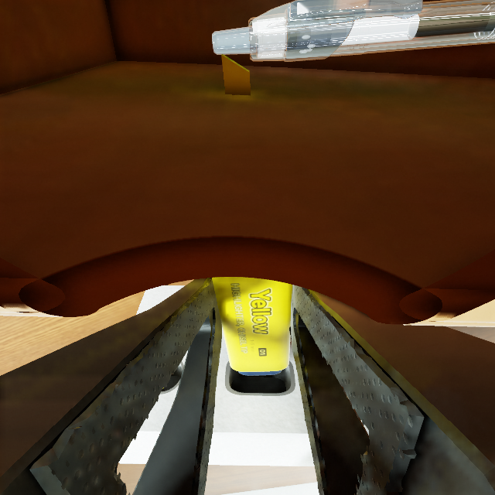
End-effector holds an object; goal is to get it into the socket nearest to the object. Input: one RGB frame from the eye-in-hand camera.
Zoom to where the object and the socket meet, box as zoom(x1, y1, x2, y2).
zoom(180, 260, 340, 420)
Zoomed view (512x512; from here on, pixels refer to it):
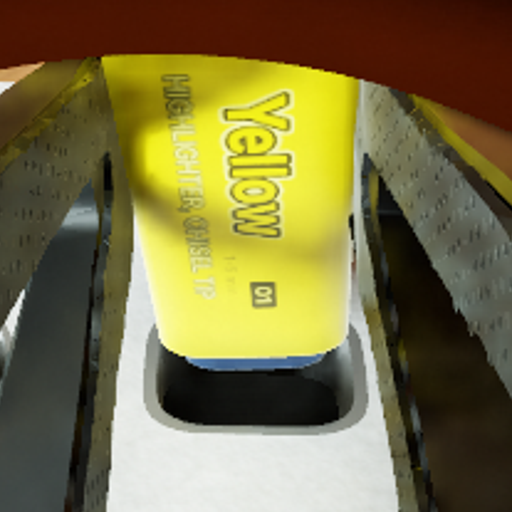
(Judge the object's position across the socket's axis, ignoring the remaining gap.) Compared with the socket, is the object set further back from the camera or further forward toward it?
Further back
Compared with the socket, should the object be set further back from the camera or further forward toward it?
Further forward
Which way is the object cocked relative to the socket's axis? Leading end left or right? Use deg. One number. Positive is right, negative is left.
+4
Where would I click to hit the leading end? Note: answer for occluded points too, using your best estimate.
(255, 338)
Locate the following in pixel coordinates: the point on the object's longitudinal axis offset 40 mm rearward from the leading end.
(239, 141)
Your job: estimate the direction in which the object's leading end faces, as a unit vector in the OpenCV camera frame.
[0.07, 0.78, 0.62]
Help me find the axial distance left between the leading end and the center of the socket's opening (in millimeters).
1.7 mm
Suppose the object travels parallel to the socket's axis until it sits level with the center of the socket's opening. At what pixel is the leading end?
(254, 345)
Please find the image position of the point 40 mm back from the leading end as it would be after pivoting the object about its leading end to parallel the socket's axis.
(268, 143)
